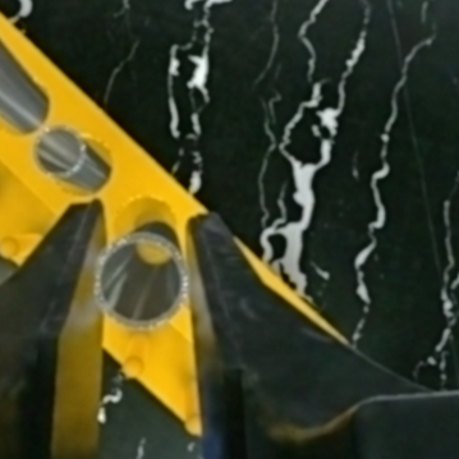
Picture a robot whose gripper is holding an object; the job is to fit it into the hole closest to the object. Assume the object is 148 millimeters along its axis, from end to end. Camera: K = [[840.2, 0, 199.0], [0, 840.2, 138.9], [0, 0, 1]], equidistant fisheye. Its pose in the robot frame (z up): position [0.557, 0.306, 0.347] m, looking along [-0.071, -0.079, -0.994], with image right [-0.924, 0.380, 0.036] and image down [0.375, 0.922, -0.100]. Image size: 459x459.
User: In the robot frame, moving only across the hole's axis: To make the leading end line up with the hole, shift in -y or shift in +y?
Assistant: -y
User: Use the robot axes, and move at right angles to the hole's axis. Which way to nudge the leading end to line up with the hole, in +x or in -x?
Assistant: +x
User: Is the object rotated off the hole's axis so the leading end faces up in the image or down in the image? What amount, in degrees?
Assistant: Up, 1.1 degrees
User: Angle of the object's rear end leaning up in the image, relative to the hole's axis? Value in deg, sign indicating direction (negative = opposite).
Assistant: -1.1
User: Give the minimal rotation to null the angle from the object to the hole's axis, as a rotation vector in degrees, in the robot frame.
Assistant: [1, -1, 0]
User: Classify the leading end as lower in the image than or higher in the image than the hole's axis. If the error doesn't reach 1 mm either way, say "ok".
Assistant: Lower
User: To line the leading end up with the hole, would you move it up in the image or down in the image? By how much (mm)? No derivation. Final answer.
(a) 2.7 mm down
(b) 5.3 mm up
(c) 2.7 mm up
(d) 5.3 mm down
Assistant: b
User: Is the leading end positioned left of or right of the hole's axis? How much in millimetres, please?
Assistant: Right, 4.2 mm
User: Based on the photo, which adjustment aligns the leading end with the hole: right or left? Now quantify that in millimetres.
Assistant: Left, 4.2 mm
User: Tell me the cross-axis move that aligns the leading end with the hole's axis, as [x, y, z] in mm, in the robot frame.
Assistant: [1.9, -6.5, 0.0]
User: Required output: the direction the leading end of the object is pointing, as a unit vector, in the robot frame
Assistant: [-0.01, -0.02, -1.00]
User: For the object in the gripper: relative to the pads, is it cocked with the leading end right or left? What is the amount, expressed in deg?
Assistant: Left, 0.1 degrees
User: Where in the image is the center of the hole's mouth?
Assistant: (145, 226)
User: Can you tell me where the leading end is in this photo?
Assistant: (156, 242)
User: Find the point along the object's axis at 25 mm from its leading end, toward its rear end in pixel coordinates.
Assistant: (155, 246)
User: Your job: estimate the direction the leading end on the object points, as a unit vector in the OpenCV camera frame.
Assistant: [-0.03, 0.08, 1.00]
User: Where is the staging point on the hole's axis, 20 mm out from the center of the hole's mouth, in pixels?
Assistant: (144, 226)
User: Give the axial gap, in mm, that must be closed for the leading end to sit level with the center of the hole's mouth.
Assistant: Hard to tell from nearly end-on: about 1 to 33 mm. A side view would settle it.
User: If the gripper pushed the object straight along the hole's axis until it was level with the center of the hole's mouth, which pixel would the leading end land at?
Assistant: (157, 241)
